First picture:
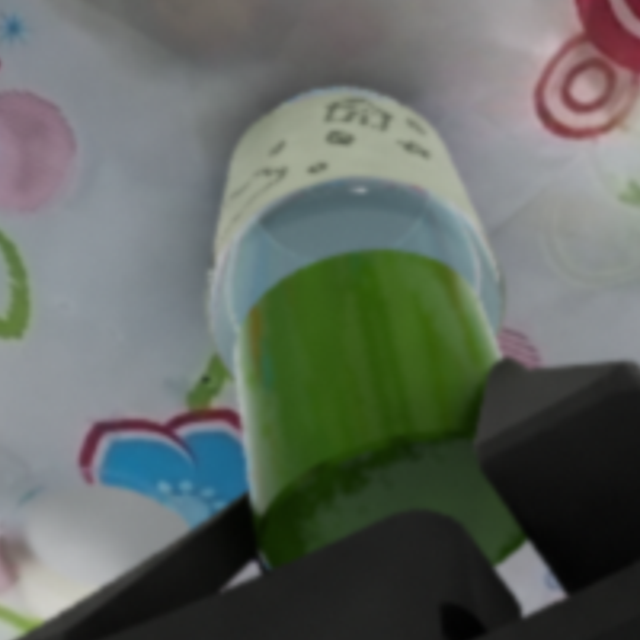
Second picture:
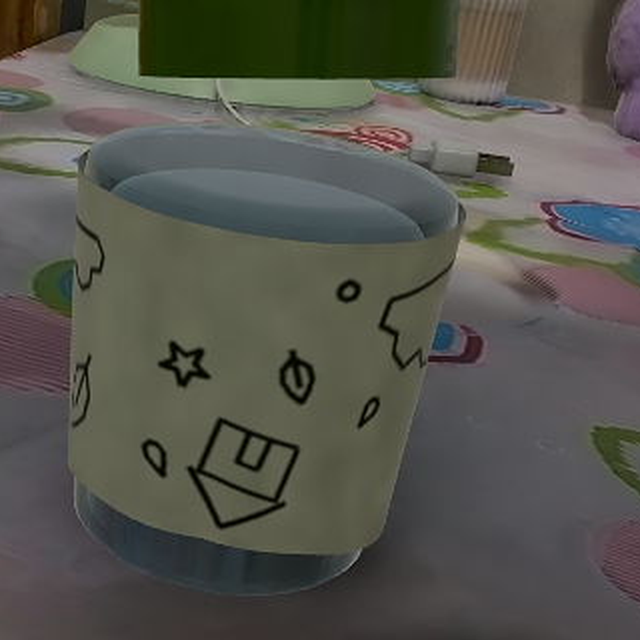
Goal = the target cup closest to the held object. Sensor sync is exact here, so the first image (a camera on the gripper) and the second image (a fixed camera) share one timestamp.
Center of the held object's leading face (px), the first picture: (361, 348)
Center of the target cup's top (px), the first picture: (358, 321)
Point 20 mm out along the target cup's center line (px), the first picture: (365, 375)
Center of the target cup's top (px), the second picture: (273, 162)
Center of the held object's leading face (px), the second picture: (294, 75)
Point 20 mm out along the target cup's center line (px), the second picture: (292, 45)
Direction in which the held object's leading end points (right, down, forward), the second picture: [0.00, 0.97, 0.26]
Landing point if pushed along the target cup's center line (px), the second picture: (279, 168)
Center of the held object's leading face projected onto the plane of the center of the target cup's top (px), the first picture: (356, 307)

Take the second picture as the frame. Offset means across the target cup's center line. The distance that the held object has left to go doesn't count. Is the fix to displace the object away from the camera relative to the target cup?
Yes

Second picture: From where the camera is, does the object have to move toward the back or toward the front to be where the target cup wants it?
back

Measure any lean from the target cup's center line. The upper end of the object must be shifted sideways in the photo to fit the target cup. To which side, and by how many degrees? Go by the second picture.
Right, 7.3°

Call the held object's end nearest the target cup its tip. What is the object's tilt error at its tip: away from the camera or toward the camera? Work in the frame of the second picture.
The tip is off by 8.0° toward the camera.

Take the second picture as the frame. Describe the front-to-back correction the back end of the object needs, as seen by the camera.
Leaning toward the camera

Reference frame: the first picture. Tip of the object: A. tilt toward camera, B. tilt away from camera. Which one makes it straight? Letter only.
B

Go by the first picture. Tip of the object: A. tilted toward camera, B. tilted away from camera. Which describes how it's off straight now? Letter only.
A
